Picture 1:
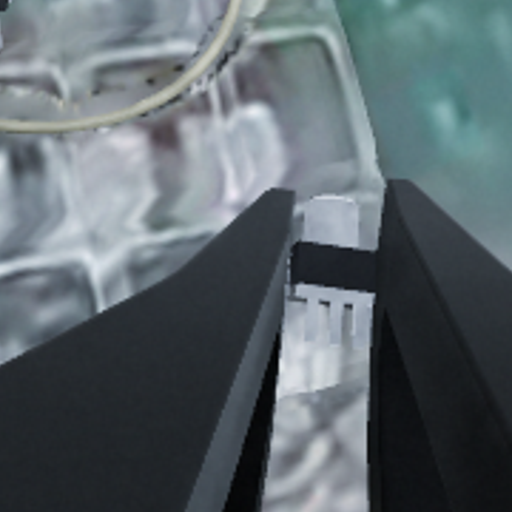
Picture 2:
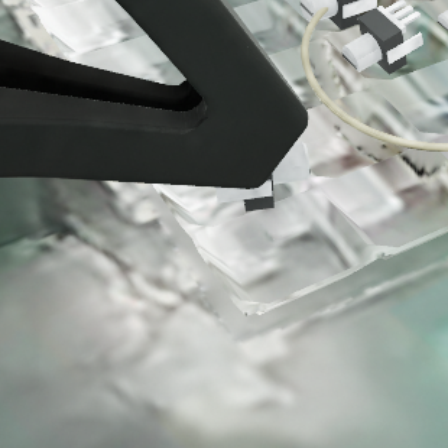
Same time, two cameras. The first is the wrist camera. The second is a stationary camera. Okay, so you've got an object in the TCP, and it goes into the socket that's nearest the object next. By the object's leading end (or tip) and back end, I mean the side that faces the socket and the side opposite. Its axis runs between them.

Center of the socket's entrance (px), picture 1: (335, 274)
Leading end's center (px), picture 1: (315, 284)
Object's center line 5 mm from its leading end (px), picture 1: (328, 275)
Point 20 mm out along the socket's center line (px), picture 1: (388, 237)
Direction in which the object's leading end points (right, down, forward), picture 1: [-0.27, 0.40, 0.87]
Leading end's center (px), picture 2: (255, 188)
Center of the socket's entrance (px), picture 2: (284, 246)
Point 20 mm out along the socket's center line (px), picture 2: (281, 158)
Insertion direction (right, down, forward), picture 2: [-0.01, 0.71, 0.70]
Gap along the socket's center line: 9.4 mm
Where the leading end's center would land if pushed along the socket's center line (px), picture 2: (258, 227)
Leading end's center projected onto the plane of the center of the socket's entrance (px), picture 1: (295, 299)
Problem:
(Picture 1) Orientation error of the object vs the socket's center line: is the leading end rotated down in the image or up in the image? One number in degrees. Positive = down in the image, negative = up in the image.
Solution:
-1
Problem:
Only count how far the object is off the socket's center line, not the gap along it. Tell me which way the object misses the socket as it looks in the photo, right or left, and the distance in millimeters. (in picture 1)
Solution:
Left, 5.3 millimeters
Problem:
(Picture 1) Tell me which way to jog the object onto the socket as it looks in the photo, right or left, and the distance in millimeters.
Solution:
Right, 5.3 millimeters
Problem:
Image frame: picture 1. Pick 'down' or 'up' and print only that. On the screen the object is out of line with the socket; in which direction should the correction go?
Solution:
up
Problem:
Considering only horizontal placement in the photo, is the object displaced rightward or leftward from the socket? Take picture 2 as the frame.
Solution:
It's displaced leftward.
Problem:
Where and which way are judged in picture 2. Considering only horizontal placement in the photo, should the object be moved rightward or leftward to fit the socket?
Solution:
It should be moved rightward.
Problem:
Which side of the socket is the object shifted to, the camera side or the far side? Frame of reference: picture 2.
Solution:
The far side, 4.6 mm.
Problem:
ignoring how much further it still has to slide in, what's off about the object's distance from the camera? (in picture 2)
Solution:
it's too far
